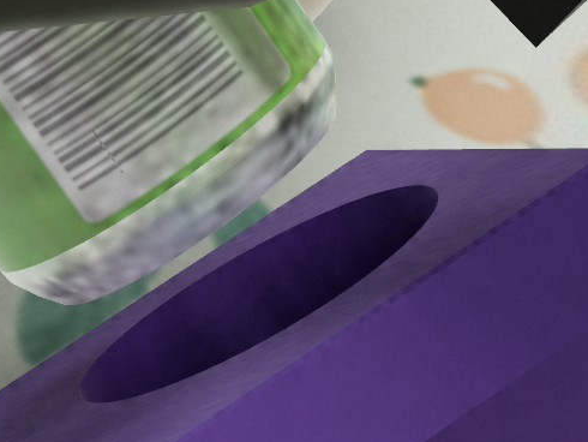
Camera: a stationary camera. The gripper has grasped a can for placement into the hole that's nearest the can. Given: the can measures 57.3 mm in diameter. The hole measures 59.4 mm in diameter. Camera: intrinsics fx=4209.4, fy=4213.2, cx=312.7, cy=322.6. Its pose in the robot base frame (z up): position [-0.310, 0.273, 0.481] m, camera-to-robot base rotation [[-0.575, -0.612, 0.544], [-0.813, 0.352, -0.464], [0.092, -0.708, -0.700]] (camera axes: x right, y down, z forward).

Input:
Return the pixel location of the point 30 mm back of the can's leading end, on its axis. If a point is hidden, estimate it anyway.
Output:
x=78, y=36
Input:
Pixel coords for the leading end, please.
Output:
x=198, y=205
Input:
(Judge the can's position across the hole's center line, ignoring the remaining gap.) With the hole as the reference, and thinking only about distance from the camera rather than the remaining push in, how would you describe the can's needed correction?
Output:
Closer to the camera
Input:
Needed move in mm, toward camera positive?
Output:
2.5 mm
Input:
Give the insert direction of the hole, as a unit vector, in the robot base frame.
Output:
[-0.67, -0.20, -0.71]
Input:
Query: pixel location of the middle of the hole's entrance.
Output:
x=257, y=292
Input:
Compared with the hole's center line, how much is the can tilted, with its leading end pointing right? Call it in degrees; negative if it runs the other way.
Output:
5
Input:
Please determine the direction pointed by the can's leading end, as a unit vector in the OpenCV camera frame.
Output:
[0.56, 0.80, 0.22]
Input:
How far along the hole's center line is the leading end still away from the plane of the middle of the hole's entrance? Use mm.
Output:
14.9 mm
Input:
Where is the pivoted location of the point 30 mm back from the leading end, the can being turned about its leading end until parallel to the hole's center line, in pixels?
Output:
x=95, y=26
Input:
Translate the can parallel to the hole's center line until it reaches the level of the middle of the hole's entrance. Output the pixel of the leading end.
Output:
x=248, y=293
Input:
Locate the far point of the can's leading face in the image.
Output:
x=183, y=179
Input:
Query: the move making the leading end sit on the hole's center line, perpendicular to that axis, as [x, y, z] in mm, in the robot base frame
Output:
[-2.0, -0.1, 2.0]
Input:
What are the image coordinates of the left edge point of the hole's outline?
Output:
x=79, y=394
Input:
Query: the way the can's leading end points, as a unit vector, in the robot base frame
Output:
[-0.69, -0.28, -0.67]
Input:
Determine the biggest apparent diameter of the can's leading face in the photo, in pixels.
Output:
348 px
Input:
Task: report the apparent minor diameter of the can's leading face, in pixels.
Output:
63 px
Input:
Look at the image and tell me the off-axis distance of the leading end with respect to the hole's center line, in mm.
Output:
2.8 mm
